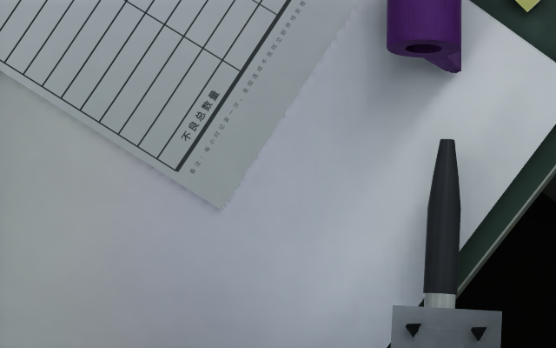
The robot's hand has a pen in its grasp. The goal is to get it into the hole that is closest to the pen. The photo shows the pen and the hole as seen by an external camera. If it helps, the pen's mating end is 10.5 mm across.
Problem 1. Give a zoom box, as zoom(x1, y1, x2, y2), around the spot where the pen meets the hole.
zoom(256, 0, 556, 300)
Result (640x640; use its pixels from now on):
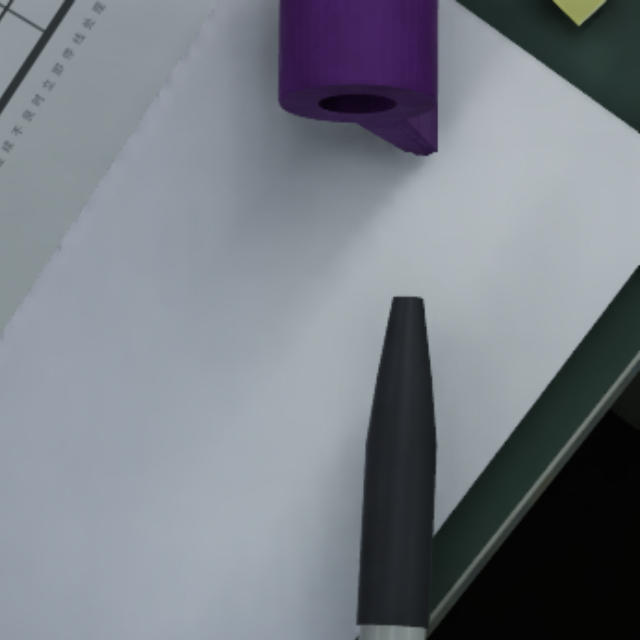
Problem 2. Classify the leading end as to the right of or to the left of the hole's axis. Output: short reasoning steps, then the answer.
Leading end at (408, 296), hole at (357, 103)
Gap along the axis ≈ 30.2 mm
Pushed straight in, it lands at (409, 98)
Its miss has a component of 52.1 px right
Scale that way ≈ 6.68 px/mm
Offset = 52.1 / 6.68 = 7.8 mm
Answer: Right
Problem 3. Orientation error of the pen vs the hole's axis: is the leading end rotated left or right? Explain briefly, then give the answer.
Leading end at (408, 296)
30 mm back along its center line: (398, 497)
If it were straight, that would be at (406, 496)
The difference has a component of 7.9 px left
At about 6.83 px/mm, that's 7.9 / 6.83 = 1.2 mm
Its rear end leans asin(1.2 / 30) = 2° that way, so its leading end points right
Answer: Right
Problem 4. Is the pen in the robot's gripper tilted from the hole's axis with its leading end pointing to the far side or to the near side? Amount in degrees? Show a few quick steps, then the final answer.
If it were straight, the pen would be seen about 79° from end-on
It's seen about 82° from end-on
Its rear end leans 82 - 79 = 3° to the far side, so its leading end points to the near side
Answer: Near side, 3°
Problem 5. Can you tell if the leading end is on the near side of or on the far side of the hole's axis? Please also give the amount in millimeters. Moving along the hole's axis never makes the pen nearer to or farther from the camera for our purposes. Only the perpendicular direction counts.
Near side, 3.3 mm
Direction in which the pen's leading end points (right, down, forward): [0.06, -0.99, 0.11]
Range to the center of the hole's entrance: 53.8 cm
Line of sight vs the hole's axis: 76°
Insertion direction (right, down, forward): [0.02, -0.98, 0.17]
